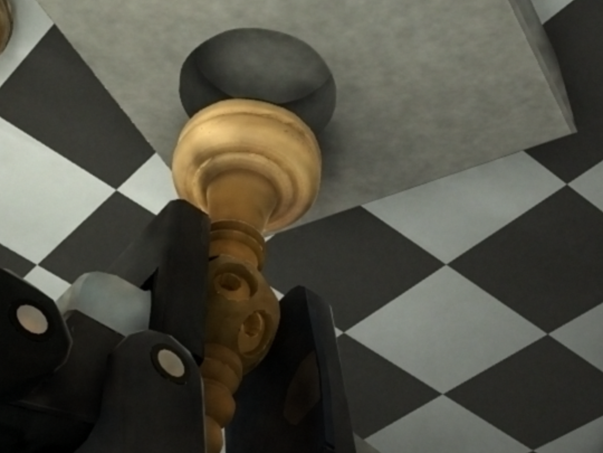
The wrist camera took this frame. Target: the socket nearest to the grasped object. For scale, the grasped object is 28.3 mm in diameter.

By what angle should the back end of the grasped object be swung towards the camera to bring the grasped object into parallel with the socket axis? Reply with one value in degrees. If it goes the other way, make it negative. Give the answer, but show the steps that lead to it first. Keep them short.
If it were straight, the grasped object would be seen about 41° from end-on
It's seen about 40° from end-on
Its back end leans 41 - 40 = 1° towards the camera, so its leading end points away from the camera
So: -1
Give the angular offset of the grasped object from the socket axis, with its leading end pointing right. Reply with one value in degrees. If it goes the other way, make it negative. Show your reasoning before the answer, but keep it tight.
Leading end at (249, 152)
50 mm back along its center line: (217, 361)
If it were straight, that would be at (219, 364)
The difference has a component of 2.5 px left
At about 6.48 px/mm, that's 2.5 / 6.48 = 0.4 mm
Its back end leans asin(0.4 / 50) = 0° that way
So: 0
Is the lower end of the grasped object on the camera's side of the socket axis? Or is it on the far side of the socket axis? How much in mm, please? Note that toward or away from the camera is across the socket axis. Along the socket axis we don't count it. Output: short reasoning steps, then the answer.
Leading end at (249, 152), socket at (256, 93)
Gap along the axis ≈ 8.1 mm
Pushed straight in, it lands at (253, 126)
Its miss has a component of 33.0 px away from the camera
Scale that way ≈ 3.92 px/mm
Offset = 33.0 / 3.92 = 8.4 mm
So: 8.4 mm to the far side
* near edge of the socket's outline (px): (266, 27)
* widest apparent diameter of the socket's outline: 158 px
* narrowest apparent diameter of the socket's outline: 124 px
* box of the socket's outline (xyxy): [179, 28, 336, 153]
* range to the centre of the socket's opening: 18.9 cm
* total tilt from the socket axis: 1°
